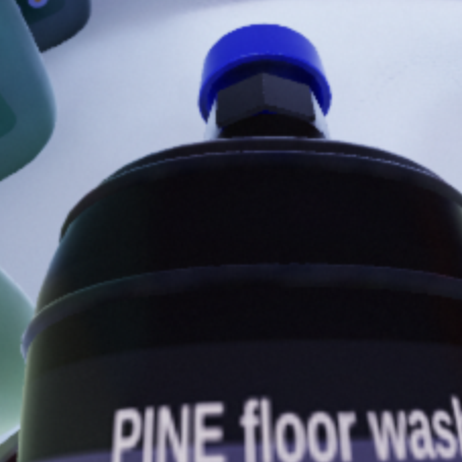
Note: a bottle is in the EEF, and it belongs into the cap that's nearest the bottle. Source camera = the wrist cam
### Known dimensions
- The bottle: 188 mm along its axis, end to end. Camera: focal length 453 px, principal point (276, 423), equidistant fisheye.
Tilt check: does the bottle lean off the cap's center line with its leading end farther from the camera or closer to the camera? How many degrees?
9 degrees farther
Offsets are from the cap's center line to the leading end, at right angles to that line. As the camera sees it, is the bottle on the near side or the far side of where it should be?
the near side
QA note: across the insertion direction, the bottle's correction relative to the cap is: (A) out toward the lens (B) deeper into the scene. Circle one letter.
B
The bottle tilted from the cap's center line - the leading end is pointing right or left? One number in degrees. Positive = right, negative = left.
1
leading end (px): (265, 122)
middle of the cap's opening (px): (265, 103)
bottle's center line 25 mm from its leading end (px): (269, 192)
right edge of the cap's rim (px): (323, 101)
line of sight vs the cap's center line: 41 degrees
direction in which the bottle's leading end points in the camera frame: [-0.05, -0.95, 0.31]
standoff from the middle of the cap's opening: 10.8 mm
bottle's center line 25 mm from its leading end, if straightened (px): (272, 205)
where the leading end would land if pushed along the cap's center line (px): (263, 94)
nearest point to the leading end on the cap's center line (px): (267, 132)
